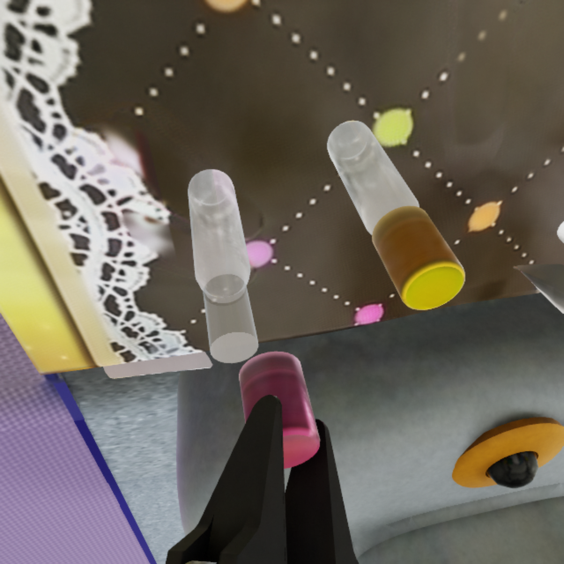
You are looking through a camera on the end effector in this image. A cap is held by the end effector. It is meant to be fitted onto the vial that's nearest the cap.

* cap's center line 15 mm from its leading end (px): (280, 420)
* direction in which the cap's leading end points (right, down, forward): [-0.18, -0.66, 0.73]
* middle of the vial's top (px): (234, 348)
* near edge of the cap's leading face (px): (267, 352)
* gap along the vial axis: 3 mm
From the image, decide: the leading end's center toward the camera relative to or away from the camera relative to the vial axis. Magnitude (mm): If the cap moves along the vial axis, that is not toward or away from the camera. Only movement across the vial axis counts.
9 mm away
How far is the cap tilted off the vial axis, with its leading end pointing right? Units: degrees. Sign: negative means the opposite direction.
1
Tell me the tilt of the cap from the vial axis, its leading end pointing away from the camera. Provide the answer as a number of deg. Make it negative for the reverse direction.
2
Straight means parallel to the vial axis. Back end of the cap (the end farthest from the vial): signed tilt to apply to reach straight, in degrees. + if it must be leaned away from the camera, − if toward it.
2°
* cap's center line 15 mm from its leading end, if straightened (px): (281, 421)
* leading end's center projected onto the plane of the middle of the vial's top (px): (268, 362)
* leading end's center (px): (270, 372)
